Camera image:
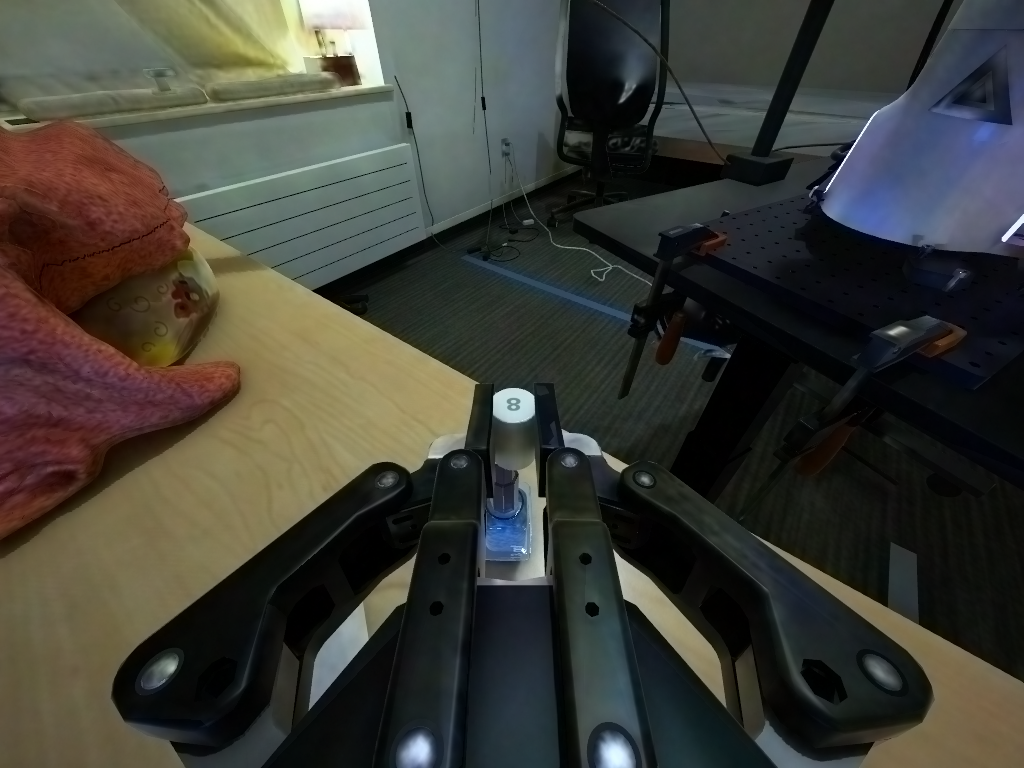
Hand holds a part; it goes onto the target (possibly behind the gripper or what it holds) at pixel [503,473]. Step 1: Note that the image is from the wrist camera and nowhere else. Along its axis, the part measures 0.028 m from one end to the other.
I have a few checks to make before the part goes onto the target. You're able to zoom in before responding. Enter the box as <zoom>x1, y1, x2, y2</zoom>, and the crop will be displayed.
<zoom>450, 380, 580, 510</zoom>
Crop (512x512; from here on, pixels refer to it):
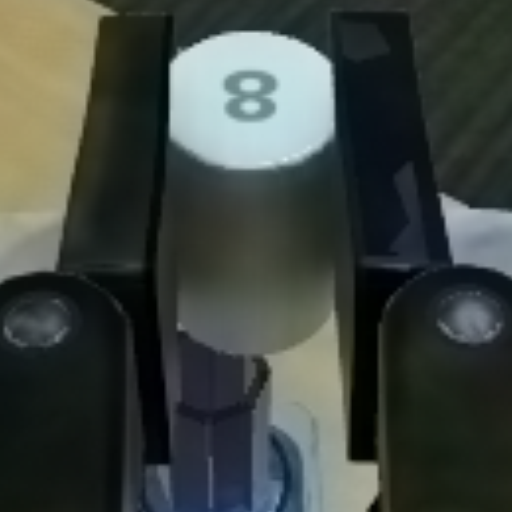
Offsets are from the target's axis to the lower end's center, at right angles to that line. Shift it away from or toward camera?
Away
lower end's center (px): [251, 281]
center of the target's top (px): [209, 369]
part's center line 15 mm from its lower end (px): [251, 186]
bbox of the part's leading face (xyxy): [164, 212, 340, 357]
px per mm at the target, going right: 8.9
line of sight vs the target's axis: 32 deg
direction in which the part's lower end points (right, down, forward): [0.01, 0.72, 0.69]
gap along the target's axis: 20 mm
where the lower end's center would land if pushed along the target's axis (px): [252, 387]
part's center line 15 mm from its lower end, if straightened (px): [251, 188]
